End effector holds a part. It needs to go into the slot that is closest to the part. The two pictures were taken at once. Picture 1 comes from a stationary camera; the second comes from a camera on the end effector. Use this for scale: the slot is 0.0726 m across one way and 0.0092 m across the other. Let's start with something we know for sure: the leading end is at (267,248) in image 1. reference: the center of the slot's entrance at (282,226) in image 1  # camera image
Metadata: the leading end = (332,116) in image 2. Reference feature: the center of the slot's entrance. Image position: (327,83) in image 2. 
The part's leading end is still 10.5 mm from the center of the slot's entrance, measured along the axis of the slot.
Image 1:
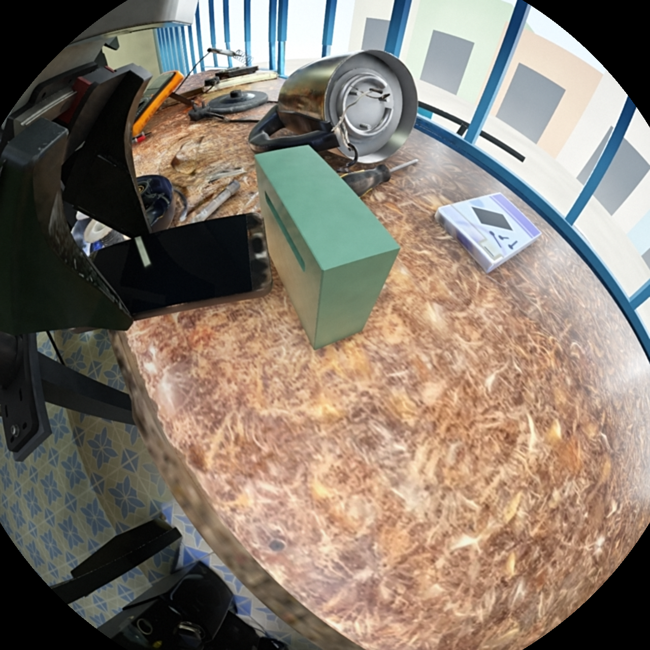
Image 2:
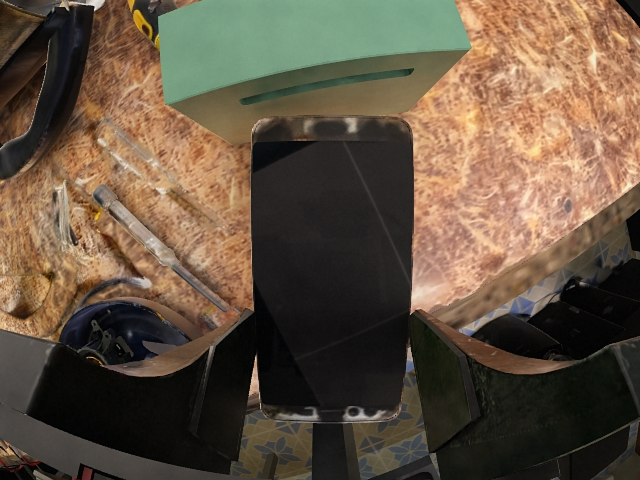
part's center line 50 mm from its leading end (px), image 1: (192,261)
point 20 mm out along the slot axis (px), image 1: (250,235)
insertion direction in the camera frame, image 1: [0.90, -0.35, 0.25]
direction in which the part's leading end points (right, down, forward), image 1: [0.97, -0.16, 0.20]
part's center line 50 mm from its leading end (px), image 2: (332,229)
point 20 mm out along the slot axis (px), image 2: (338,129)
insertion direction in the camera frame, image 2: [-0.20, -0.97, -0.11]
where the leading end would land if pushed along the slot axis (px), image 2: (327,95)
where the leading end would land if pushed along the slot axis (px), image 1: (283,243)
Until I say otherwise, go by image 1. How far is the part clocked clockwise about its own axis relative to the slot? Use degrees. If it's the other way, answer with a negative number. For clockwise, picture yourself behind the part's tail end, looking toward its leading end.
-1
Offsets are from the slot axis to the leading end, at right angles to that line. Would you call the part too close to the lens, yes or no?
No
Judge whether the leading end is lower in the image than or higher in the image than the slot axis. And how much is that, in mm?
lower, 10.6 mm
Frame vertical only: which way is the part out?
Toward the bottom
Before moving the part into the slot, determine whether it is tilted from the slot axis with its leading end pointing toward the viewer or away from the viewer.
toward
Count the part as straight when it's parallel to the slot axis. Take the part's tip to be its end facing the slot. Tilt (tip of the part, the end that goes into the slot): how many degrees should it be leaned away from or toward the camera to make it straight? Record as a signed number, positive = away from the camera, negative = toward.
7°
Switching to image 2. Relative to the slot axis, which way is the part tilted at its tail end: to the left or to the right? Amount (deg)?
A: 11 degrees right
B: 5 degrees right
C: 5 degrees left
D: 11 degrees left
D
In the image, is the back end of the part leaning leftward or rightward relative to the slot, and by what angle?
Leftward, 11°
